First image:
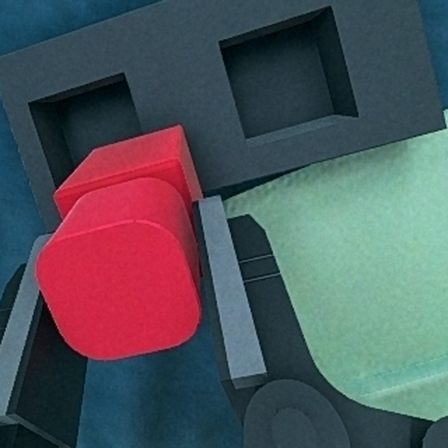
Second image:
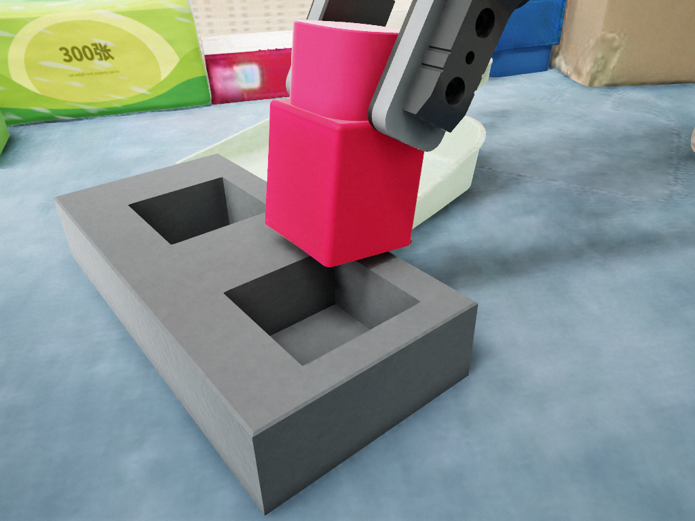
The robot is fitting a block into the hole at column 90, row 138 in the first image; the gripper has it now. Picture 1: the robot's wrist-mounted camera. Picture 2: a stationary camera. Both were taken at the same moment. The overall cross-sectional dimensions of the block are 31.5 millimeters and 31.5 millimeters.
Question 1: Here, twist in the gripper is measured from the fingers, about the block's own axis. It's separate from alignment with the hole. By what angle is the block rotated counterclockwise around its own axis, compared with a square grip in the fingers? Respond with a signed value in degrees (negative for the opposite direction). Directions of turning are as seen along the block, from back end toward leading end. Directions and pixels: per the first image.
1
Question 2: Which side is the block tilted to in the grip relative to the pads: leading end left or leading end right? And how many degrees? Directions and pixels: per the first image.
0 deg
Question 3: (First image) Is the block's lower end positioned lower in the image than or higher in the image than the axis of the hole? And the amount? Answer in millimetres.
lower, 14 mm
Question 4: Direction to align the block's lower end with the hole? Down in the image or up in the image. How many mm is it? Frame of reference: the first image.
up, 14 mm
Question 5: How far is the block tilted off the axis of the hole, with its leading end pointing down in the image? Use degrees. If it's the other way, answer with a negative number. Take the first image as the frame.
-8
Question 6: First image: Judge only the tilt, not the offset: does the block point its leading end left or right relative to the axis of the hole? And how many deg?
left, 3 deg
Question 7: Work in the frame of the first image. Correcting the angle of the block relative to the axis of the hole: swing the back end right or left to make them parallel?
left
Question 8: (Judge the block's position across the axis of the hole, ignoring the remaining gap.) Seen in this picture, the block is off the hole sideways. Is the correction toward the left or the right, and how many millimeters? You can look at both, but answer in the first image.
Toward the left, 22 mm
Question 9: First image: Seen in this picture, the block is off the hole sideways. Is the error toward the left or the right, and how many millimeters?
Toward the right, 22 mm
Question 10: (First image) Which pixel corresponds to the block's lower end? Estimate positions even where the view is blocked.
(150, 179)
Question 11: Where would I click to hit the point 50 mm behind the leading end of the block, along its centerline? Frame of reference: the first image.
(125, 269)
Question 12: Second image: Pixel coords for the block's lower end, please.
(337, 235)
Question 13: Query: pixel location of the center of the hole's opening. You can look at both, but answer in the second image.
(320, 297)
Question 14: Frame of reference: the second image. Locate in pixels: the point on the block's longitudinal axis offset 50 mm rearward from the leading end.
(353, 59)
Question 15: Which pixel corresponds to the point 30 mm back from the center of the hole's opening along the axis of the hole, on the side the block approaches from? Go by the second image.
(314, 193)
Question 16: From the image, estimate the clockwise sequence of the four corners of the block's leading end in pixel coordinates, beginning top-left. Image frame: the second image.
(264, 226), (345, 209), (411, 245), (327, 268)
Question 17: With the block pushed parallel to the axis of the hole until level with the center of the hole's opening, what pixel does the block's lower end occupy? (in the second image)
(337, 247)
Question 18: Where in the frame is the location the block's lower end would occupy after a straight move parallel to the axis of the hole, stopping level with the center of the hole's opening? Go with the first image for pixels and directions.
(152, 176)
